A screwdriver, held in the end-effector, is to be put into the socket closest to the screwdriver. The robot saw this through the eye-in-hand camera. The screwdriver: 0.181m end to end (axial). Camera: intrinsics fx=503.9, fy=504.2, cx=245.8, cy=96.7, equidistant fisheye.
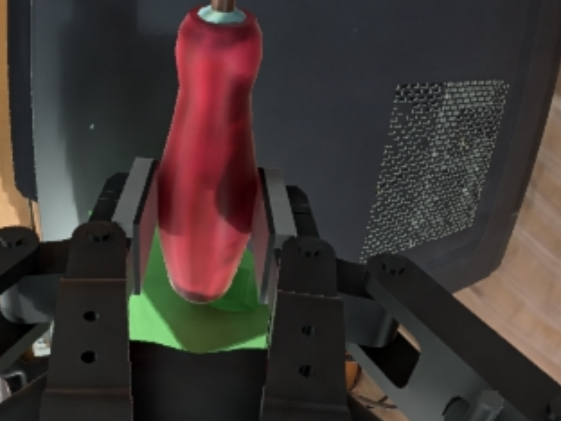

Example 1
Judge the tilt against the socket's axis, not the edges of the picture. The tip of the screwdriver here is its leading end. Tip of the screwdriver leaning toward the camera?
No

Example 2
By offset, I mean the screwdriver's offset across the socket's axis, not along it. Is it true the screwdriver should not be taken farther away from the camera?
No

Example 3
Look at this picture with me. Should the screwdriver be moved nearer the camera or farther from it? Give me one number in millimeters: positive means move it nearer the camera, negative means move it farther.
-8.5 mm

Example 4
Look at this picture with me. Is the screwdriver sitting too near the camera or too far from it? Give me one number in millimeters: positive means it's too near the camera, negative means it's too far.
+8.5 mm

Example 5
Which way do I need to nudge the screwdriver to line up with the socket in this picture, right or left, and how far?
Right, 11.8 mm

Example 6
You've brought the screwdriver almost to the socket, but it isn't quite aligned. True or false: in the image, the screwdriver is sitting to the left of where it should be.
True
